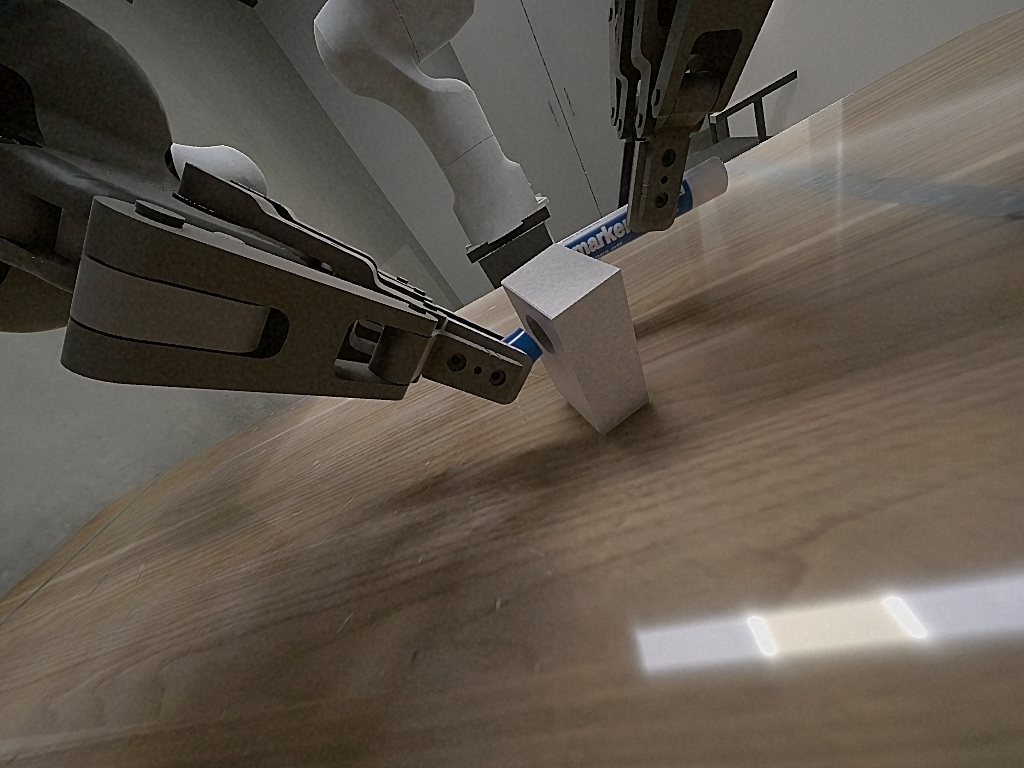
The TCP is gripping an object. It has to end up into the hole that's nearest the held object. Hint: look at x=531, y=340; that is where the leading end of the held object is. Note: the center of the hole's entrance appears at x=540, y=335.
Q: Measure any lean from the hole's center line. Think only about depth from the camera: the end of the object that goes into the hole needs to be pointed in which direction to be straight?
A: Away from the camera
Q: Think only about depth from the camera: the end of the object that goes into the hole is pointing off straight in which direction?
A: Toward the camera
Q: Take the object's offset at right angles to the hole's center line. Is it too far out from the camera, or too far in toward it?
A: Too far out from the camera, 5.4 mm.
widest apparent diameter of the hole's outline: 49 px
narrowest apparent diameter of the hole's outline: 10 px
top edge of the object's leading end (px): x=518, y=326
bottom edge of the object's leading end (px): x=543, y=353
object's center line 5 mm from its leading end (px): x=522, y=348
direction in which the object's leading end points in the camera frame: [0.73, -0.68, -0.01]
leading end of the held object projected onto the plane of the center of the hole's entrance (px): x=537, y=335
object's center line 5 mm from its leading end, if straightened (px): x=521, y=347
